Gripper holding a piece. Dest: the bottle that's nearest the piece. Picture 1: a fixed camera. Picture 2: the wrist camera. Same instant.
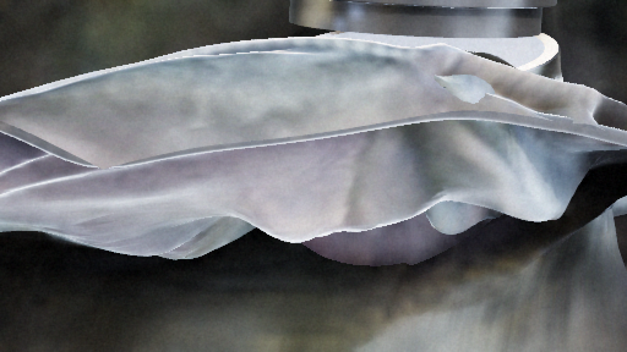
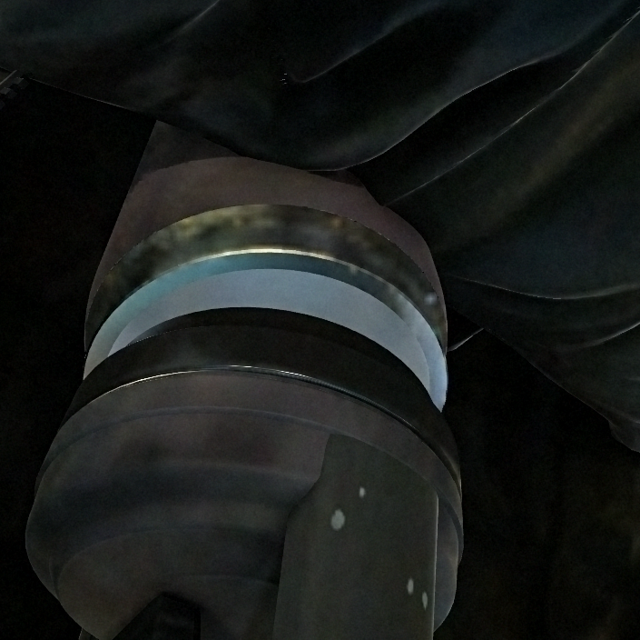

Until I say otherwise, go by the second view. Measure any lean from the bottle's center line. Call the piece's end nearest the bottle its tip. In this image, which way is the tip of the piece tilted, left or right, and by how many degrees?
Right, 8 degrees
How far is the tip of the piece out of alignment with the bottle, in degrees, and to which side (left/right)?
8 degrees, right
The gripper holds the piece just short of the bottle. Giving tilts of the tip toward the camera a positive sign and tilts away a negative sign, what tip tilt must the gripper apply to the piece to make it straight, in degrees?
-6°
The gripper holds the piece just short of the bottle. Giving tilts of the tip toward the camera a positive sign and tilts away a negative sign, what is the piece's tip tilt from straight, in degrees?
+6°
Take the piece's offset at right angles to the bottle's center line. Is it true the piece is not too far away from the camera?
No
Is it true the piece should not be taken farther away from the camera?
Yes
